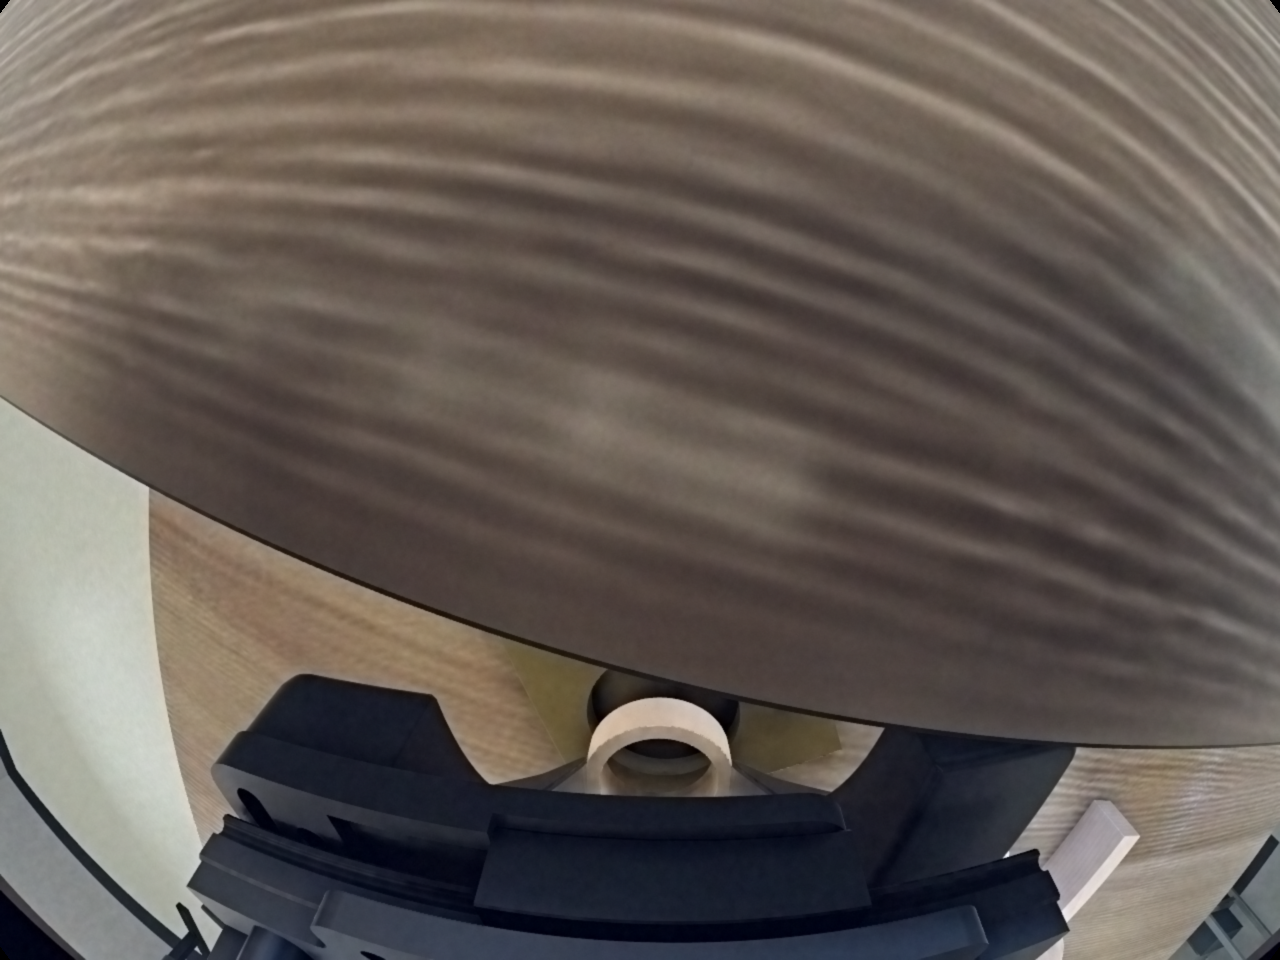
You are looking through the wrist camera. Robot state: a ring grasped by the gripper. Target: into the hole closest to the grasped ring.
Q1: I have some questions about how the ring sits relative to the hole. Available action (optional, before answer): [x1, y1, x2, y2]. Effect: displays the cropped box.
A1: [530, 590, 800, 860]
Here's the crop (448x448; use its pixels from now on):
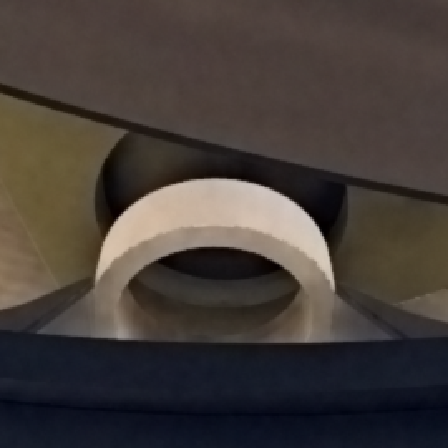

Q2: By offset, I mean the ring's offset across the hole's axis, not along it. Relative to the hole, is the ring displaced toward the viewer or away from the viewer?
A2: Away from the viewer

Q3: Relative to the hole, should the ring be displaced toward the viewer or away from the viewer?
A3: Toward the viewer

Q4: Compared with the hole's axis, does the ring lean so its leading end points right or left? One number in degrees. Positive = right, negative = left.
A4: -3
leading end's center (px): [214, 271]
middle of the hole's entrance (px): [220, 212]
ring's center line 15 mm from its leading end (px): [213, 322]
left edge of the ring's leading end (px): [99, 261]
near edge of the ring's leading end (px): [224, 176]
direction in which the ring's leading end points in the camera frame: [0.04, -0.15, 0.99]
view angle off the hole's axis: 34°
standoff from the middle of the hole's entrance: 5.3 mm
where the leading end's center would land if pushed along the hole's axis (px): [216, 254]
